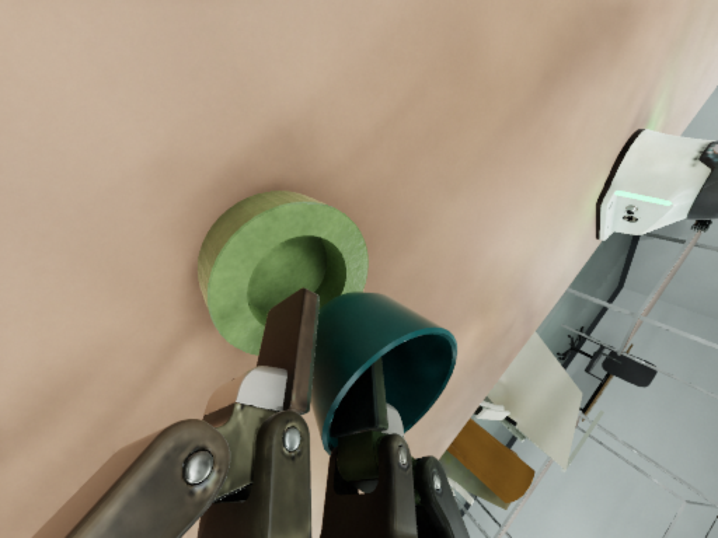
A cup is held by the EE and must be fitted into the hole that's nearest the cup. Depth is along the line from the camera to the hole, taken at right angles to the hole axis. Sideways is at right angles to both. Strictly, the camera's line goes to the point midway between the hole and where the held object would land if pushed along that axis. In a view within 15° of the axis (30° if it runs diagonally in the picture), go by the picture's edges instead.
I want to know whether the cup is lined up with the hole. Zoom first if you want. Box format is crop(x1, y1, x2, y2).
crop(170, 170, 450, 450)
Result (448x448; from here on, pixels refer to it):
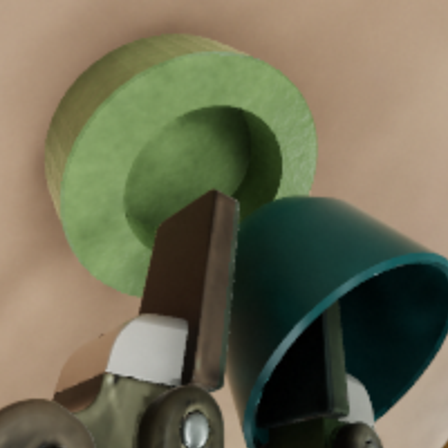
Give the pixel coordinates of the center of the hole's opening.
[211, 186]
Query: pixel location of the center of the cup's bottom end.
[279, 255]
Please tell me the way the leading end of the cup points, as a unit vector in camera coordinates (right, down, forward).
[-0.52, -0.43, 0.74]
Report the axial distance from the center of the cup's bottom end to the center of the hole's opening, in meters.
0.0341 m
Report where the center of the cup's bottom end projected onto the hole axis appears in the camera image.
[259, 235]
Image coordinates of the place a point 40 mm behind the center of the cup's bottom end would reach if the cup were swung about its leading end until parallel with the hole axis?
[364, 340]
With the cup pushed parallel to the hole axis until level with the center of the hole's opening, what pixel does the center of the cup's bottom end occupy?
[230, 206]
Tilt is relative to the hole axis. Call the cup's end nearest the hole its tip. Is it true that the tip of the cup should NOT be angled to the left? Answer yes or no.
no
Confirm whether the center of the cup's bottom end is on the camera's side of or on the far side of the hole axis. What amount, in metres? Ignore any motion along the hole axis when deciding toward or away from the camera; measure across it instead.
Far side, 0.0127 m
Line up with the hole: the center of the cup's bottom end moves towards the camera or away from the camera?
Towards
